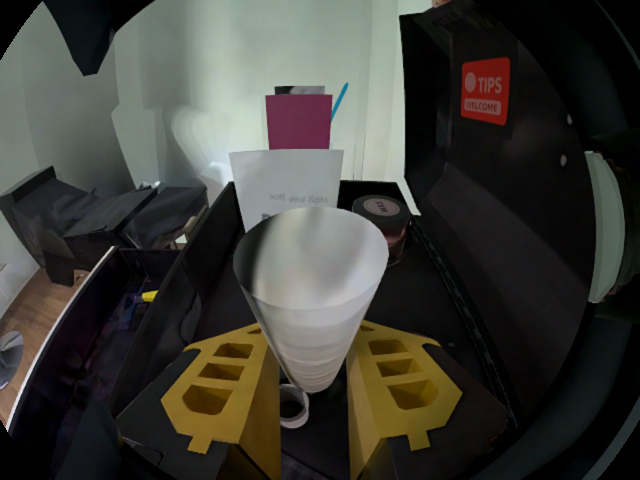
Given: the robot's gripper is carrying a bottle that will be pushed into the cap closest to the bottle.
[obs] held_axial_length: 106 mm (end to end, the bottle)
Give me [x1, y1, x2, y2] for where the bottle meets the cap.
[230, 290, 380, 440]
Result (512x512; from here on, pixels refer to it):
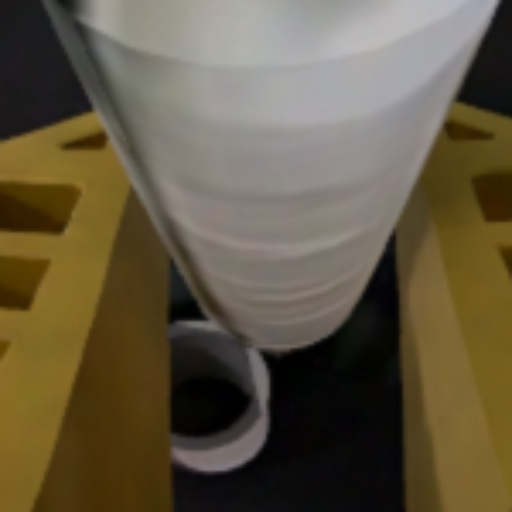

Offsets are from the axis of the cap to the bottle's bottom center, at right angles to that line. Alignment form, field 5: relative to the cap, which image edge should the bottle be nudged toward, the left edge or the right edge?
Left edge

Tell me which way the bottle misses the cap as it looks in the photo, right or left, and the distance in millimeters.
Right, 14.7 millimeters

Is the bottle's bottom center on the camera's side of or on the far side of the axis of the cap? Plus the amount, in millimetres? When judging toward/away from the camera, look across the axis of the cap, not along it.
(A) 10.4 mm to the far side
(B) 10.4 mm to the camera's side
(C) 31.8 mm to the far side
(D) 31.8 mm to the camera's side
A

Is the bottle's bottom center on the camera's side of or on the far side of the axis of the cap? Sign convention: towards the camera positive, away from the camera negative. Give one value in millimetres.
-10.4

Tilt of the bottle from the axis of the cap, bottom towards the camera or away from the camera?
away

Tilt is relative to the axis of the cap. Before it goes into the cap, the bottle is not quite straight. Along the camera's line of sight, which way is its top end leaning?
Toward the camera

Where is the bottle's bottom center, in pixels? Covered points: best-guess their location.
(276, 307)

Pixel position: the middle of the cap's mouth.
(195, 384)

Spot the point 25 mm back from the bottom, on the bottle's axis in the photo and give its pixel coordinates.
(276, 265)

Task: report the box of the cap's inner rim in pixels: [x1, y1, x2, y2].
[137, 334, 254, 437]

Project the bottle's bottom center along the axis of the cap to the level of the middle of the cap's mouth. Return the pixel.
(276, 318)
